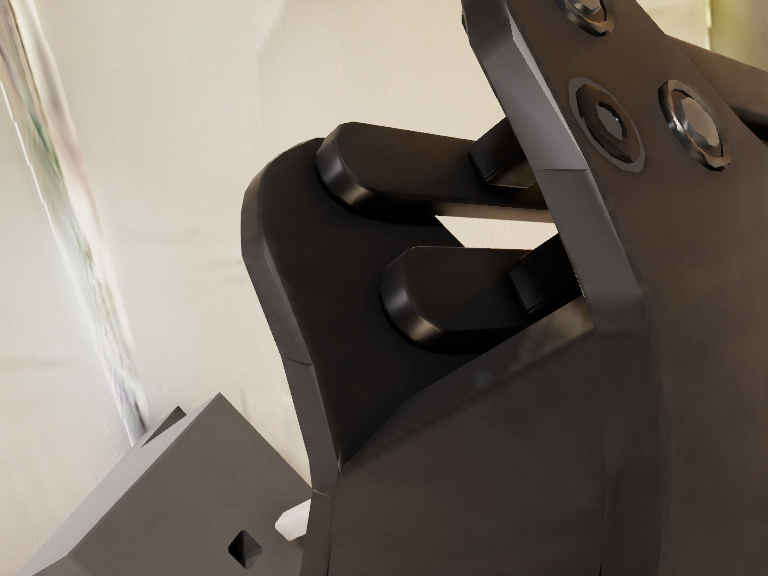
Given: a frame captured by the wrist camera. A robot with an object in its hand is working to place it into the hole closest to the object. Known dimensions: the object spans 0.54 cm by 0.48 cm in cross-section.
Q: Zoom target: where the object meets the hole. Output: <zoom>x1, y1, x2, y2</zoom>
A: <zoom>230, 466, 340, 576</zoom>
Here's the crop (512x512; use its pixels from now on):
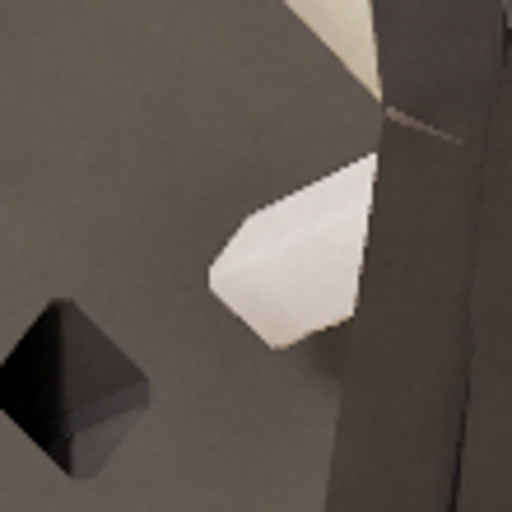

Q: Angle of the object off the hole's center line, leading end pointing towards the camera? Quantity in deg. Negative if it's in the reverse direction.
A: -1.7

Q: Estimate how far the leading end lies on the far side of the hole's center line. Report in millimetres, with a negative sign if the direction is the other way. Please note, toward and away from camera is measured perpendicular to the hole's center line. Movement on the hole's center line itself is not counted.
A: 1.8

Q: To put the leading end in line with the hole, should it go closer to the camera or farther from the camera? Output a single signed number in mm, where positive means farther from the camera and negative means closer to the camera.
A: -1.8

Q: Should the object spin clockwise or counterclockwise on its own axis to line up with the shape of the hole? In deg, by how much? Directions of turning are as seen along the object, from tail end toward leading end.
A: Clockwise, 0.2°

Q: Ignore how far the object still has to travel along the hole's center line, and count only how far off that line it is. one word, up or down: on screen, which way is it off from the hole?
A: up

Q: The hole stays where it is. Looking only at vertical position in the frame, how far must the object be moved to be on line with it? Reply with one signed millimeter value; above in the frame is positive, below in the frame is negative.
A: -1.0 mm
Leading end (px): (267, 281)
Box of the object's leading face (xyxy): [202, 209, 330, 355]
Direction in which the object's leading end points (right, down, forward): [-0.56, 0.43, 0.71]
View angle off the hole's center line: 30.9°
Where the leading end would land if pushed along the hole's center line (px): (93, 358)
